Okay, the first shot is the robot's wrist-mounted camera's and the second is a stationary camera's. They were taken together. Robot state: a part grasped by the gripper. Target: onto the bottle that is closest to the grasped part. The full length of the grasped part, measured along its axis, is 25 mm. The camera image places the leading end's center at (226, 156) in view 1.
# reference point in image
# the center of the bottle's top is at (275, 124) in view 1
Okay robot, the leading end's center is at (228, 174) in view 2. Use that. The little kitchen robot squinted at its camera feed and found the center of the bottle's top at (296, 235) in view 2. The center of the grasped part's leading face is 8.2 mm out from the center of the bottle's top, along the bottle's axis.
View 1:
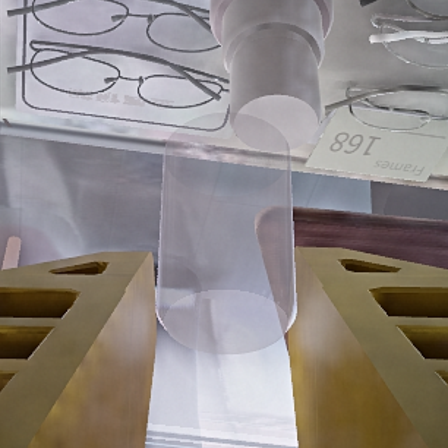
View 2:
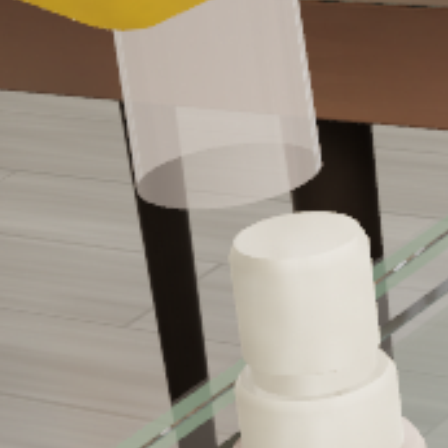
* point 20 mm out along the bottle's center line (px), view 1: (280, 242)
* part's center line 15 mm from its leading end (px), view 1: (226, 250)
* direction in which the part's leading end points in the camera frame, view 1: [0.05, -0.76, 0.65]
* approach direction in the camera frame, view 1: [0.05, -0.77, 0.64]
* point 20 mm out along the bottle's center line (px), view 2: (269, 21)
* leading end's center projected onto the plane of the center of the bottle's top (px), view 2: (240, 262)
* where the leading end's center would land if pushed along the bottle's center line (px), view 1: (227, 111)

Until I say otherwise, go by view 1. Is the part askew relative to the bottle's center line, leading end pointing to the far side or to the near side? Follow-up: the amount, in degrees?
1 degree to the far side

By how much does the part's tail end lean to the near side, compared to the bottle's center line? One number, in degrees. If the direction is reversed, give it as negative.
1

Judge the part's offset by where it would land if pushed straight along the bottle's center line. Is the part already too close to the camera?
Yes

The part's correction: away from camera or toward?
Away from the camera.

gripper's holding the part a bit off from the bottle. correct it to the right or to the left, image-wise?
to the right

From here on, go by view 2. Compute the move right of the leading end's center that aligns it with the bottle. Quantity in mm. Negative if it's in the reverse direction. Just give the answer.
5.3

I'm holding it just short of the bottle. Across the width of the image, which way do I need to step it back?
To the right.
